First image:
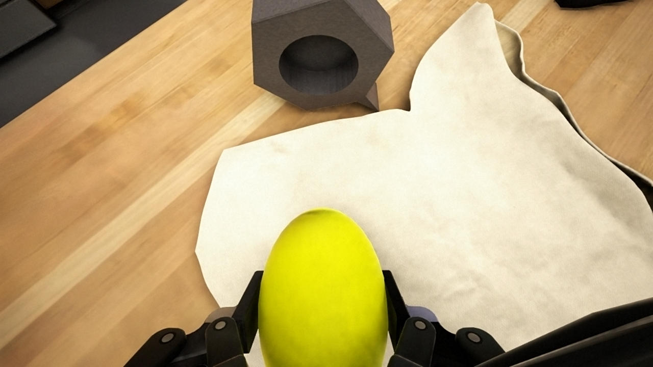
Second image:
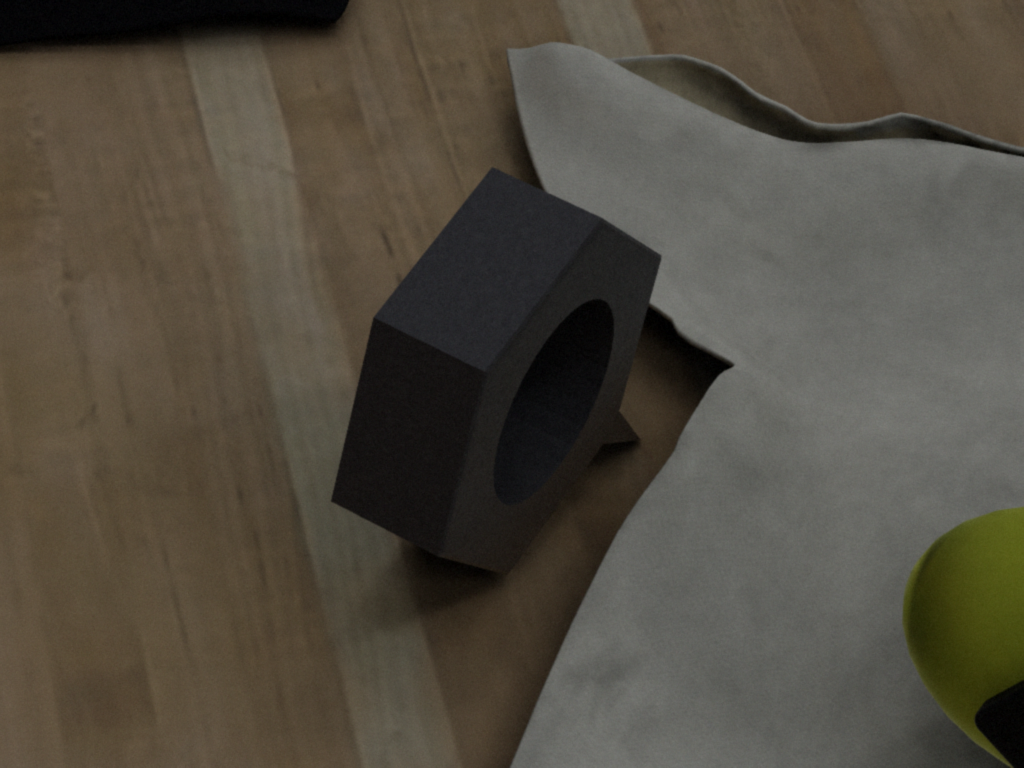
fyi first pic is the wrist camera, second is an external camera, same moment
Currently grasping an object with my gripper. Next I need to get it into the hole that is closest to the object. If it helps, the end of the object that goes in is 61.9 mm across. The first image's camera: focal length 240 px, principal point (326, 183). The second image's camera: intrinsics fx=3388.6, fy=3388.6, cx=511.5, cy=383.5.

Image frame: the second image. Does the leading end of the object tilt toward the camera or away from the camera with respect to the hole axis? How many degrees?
away, 3°
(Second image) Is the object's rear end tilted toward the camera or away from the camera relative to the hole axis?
toward
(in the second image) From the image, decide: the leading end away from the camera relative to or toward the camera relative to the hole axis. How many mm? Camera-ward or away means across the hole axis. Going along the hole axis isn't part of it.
0.0 mm
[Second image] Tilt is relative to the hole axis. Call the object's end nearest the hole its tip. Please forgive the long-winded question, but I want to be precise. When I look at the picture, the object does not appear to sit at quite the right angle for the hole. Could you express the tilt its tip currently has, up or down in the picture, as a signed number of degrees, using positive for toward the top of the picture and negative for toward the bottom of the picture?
-3°
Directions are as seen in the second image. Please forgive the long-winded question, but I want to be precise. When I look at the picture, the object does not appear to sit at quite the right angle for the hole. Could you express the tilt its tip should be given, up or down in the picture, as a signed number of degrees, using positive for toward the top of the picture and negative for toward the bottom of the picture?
+3°
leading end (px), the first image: (321, 208)
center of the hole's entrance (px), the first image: (318, 69)
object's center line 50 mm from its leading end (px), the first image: (323, 292)
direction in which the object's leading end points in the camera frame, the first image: [-0.03, -0.93, 0.37]
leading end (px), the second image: (912, 577)
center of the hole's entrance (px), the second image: (554, 402)
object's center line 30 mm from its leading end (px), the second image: (1014, 620)
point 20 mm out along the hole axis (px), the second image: (616, 432)
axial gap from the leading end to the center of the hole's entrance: 112.2 mm
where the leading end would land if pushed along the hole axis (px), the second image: (554, 402)
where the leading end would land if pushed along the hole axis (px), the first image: (318, 69)
